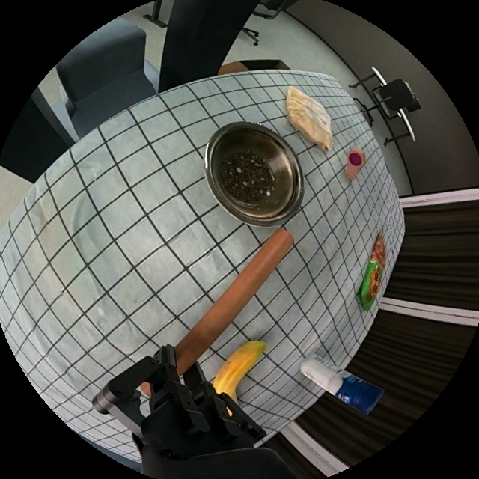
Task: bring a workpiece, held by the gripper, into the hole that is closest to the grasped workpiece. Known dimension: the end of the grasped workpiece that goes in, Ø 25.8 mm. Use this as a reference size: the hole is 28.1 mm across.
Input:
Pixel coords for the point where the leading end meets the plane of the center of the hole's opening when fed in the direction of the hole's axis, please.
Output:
(352, 157)
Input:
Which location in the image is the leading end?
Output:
(284, 235)
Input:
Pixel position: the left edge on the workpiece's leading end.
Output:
(276, 229)
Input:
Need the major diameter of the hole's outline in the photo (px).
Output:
14 px
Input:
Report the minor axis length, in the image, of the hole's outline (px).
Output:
11 px
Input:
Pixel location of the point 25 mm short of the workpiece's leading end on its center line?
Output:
(273, 251)
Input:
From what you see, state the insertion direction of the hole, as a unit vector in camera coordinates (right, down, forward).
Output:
[0.70, -0.64, 0.32]
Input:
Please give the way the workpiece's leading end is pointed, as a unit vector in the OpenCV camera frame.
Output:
[0.63, -0.70, 0.33]
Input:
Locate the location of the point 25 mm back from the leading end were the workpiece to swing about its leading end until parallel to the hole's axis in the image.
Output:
(271, 250)
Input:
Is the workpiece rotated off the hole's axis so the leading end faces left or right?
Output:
Left
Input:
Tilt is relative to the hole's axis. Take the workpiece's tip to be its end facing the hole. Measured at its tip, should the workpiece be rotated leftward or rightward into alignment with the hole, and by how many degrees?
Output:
Rightward, 5°
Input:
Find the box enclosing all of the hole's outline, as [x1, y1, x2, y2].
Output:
[348, 153, 361, 165]
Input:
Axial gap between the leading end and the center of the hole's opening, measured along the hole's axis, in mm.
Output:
Hard to tell at this size: about 235 to 276 mm. A closer look would settle it.
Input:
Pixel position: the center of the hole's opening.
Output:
(355, 159)
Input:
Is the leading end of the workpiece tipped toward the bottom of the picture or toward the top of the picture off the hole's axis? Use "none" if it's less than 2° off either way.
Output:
none
